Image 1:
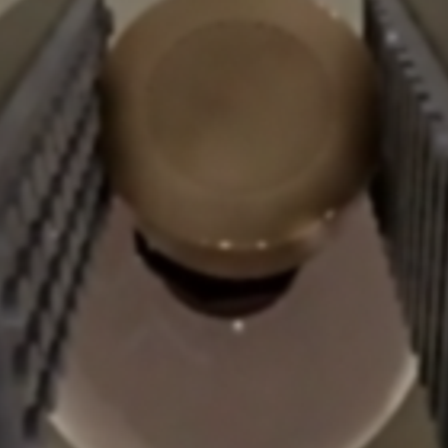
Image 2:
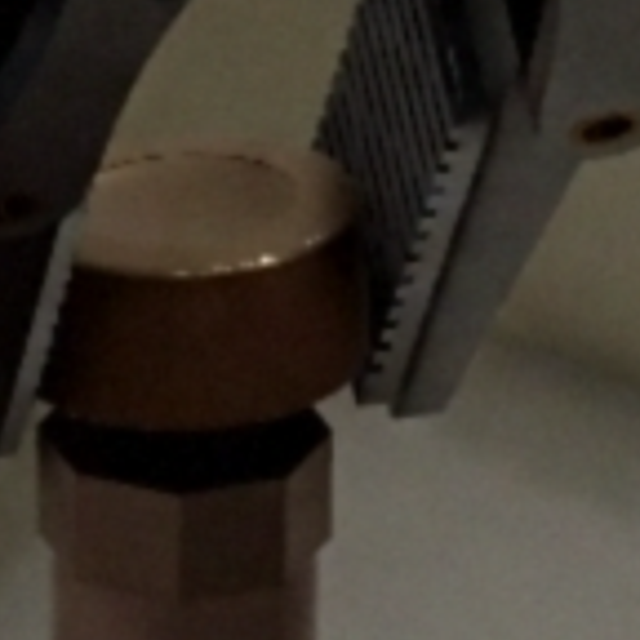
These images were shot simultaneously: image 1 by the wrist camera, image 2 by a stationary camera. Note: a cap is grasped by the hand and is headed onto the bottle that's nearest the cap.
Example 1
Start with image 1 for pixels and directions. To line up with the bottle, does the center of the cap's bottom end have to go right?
no

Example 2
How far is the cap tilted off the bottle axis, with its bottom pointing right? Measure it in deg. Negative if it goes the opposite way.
2

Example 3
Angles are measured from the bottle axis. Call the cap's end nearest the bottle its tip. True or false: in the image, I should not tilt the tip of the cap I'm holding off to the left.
False

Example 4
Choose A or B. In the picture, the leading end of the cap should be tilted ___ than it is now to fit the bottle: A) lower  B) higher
B

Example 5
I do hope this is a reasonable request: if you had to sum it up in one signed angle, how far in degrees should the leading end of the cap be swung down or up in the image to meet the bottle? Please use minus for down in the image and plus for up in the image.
+4°

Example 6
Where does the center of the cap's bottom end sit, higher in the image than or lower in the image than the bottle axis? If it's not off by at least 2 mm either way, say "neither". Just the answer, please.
higher
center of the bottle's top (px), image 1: [228, 202]
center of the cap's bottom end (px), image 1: [243, 153]
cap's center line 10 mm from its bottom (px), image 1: [241, 121]
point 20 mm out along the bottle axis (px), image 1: [227, 157]
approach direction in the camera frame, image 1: [-0.10, 0.24, 0.97]
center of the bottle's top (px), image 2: [184, 427]
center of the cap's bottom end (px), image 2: [191, 361]
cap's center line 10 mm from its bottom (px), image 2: [186, 248]
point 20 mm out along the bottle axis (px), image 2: [185, 206]
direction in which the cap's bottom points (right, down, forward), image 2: [0.05, 0.92, 0.40]
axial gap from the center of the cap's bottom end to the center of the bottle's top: 3.4 mm
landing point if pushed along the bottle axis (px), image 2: [191, 398]
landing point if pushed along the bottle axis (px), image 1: [243, 161]

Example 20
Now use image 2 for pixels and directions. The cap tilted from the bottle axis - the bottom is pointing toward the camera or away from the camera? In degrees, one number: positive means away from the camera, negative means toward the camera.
-4

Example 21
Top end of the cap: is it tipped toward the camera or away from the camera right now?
away

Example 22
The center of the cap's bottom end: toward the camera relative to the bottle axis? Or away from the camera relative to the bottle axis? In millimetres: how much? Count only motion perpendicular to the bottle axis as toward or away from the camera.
away, 5.1 mm

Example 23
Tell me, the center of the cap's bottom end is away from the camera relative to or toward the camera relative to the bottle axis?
away
